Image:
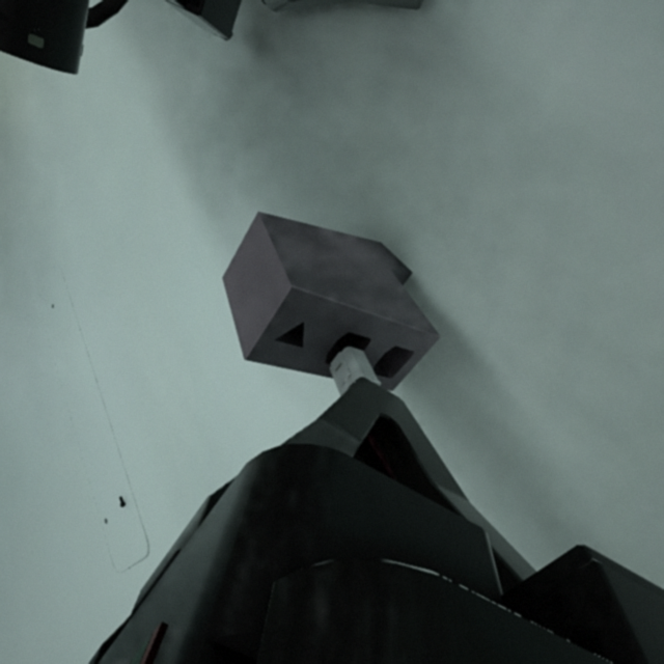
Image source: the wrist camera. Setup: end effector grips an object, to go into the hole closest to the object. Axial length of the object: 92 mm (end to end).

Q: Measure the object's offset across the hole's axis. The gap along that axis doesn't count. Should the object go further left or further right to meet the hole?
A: right
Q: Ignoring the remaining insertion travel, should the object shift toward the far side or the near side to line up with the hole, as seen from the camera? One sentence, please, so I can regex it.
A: It should shift toward the near side.
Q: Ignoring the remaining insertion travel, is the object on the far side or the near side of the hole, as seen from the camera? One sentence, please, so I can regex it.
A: It is on the far side.
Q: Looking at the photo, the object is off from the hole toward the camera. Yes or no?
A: No
